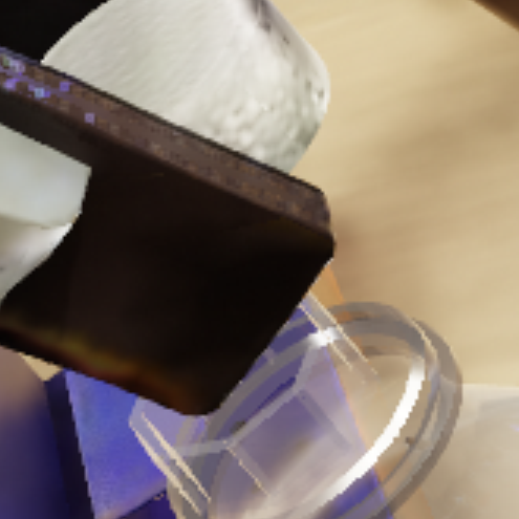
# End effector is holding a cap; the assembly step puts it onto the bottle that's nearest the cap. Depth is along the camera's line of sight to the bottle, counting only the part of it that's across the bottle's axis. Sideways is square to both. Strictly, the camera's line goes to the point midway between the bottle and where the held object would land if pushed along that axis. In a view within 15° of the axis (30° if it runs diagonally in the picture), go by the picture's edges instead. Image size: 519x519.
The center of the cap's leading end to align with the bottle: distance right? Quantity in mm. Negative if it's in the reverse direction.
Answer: -10.4

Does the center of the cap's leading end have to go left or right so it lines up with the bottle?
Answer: Left

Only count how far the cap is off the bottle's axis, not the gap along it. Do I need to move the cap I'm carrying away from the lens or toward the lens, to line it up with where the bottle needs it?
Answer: I need to move it toward the lens.

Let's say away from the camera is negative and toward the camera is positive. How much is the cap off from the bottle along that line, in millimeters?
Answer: -8.0 mm

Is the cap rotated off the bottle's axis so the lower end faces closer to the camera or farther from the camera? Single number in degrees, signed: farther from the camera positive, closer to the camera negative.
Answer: 4

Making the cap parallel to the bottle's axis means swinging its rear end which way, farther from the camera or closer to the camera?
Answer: Farther
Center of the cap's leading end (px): (201, 148)
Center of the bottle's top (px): (228, 369)
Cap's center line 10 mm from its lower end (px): (140, 70)
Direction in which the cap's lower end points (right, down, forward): [0.48, 0.66, 0.57]

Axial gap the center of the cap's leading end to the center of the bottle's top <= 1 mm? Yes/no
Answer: No
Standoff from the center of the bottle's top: 14.8 mm
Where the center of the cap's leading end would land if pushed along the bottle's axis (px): (289, 260)
